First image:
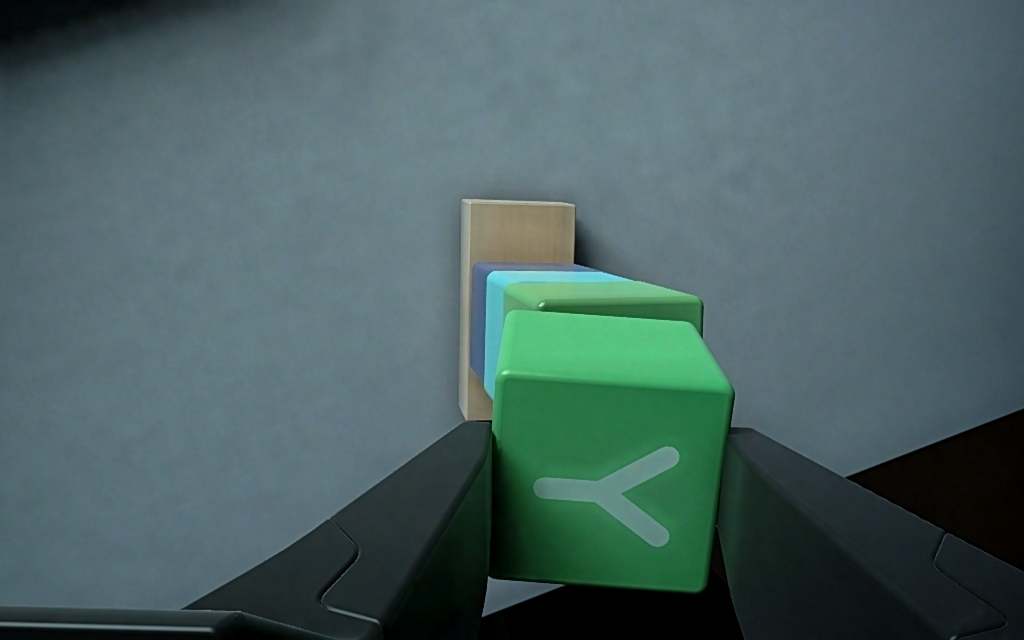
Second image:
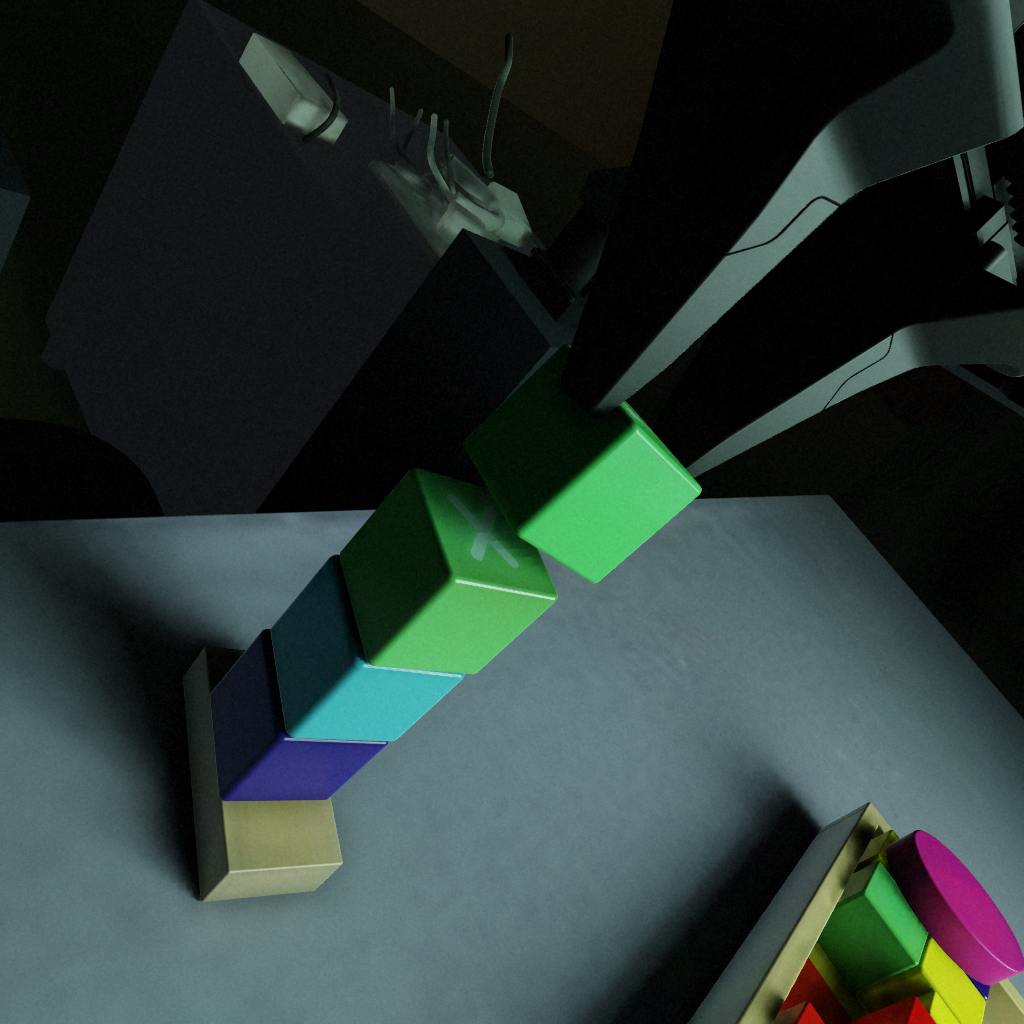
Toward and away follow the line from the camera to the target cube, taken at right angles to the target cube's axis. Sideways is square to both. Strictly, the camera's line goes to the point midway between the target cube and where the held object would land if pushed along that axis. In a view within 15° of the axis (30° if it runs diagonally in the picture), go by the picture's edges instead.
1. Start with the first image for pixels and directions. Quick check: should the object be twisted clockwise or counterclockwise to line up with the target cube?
counterclockwise

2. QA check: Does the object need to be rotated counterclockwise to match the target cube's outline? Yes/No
Yes

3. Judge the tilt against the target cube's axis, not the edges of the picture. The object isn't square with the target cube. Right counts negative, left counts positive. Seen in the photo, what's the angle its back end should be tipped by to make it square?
-13°

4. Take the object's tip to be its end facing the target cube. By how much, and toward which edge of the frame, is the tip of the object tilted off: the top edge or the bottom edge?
7° toward the top edge

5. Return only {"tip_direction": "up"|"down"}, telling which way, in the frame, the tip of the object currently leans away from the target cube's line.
{"tip_direction": "up"}

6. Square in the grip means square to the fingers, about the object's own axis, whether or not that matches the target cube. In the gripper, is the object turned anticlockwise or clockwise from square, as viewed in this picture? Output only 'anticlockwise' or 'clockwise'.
clockwise

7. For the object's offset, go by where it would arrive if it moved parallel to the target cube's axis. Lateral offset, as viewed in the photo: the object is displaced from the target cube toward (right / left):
Left

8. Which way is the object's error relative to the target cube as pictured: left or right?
Left

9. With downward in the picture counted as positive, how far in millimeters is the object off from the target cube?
+1 mm
